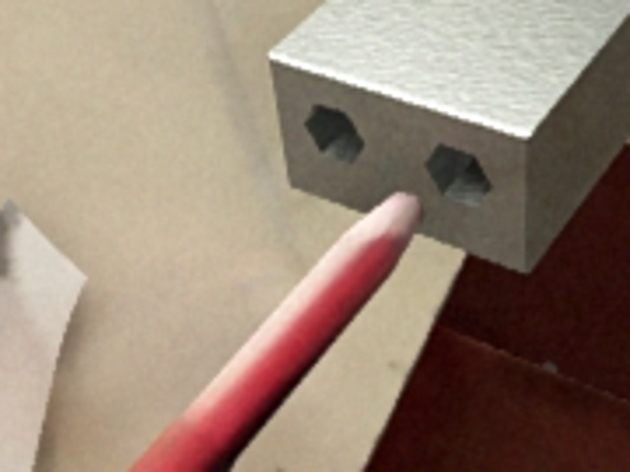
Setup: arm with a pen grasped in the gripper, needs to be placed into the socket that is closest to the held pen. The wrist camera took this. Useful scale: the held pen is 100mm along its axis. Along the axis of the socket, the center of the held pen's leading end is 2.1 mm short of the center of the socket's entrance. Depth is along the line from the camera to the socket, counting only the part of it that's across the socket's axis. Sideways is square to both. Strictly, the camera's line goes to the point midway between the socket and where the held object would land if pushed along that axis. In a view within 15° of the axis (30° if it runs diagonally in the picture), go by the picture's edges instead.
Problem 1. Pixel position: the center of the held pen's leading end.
[418, 196]

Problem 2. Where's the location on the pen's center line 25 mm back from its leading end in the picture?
[321, 308]

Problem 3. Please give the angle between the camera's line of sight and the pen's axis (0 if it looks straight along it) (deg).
51 degrees

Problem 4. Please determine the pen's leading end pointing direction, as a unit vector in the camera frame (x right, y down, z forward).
[0.56, -0.59, 0.58]

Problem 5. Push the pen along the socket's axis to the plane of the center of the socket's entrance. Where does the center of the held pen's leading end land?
[425, 188]

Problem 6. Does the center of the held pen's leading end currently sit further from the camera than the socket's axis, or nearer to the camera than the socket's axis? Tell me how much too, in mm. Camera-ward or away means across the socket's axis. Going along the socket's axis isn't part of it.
further, 6.6 mm

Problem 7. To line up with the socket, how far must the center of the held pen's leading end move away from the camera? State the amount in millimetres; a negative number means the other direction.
-6.6
